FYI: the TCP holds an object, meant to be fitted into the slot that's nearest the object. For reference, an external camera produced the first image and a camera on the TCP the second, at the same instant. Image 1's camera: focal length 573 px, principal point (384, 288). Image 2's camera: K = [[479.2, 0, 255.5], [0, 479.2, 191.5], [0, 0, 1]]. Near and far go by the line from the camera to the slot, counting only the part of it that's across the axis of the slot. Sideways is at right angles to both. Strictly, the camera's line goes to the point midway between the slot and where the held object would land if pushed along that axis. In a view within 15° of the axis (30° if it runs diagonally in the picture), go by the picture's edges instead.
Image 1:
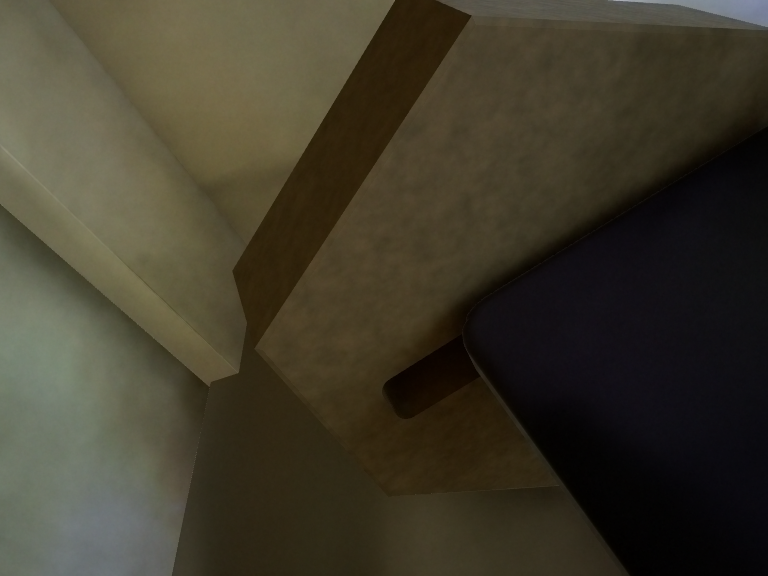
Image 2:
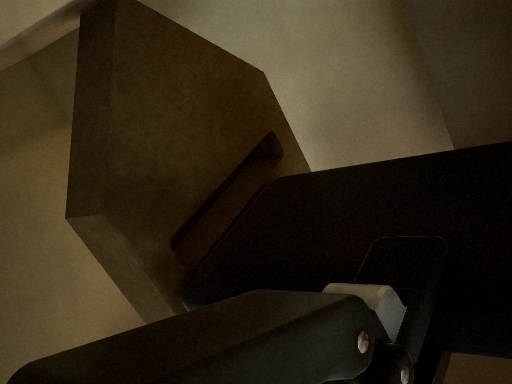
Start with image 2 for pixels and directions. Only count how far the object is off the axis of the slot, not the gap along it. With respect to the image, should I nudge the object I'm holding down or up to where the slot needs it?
up
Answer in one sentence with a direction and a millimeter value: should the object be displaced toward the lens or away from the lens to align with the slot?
It should be displaced 6 mm away from the lens.
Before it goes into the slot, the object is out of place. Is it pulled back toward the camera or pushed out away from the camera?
Pulled back
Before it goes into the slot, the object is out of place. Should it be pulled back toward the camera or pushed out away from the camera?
Pushed out
